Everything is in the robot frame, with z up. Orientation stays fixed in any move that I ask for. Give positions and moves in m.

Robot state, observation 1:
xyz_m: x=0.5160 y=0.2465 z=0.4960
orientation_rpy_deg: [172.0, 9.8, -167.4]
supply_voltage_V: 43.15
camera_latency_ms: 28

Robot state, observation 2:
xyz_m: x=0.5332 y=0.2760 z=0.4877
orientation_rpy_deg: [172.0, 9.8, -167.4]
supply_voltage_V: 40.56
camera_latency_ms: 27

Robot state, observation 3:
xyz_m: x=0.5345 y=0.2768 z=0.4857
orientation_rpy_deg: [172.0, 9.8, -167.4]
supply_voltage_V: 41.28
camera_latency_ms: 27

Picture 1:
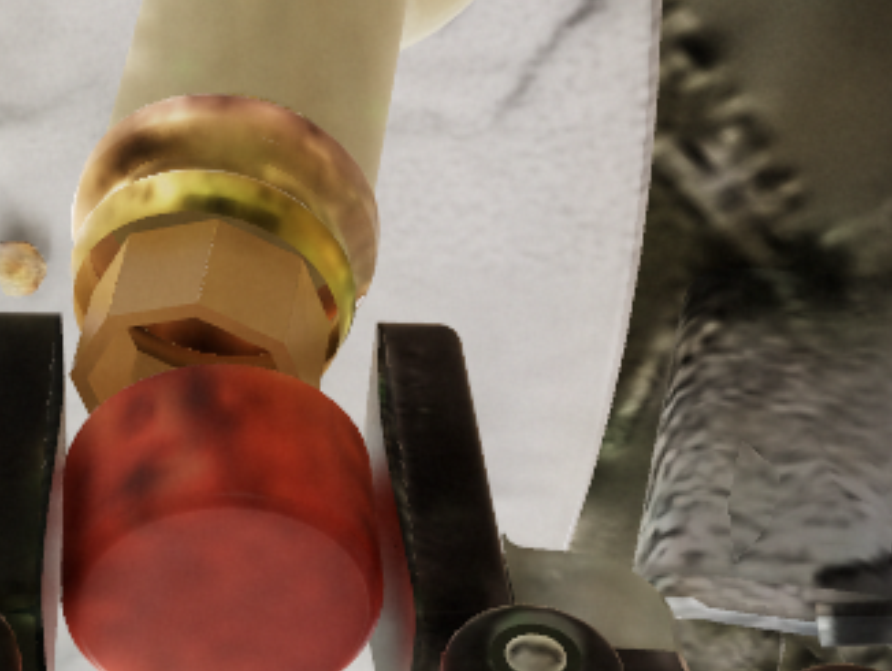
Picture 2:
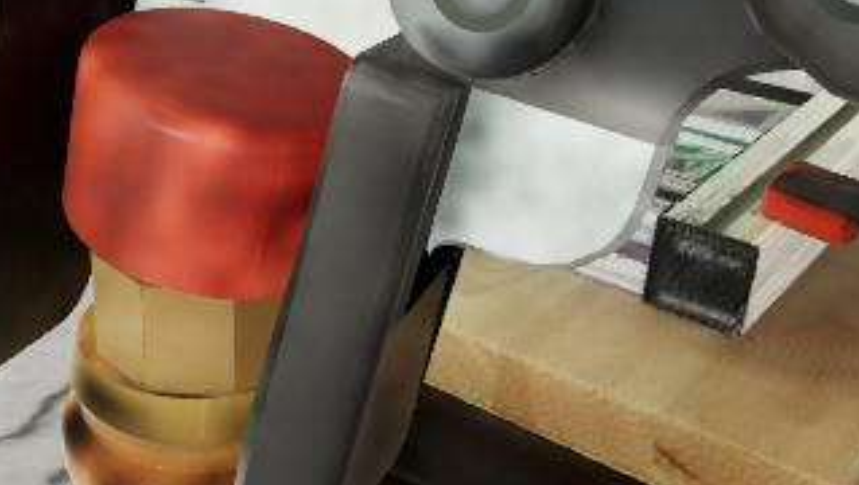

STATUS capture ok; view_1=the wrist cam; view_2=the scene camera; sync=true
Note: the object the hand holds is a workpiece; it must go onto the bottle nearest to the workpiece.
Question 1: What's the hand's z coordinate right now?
0.4857 m
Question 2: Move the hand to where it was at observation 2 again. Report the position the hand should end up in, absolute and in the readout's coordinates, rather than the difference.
x=0.5332 y=0.2760 z=0.4877
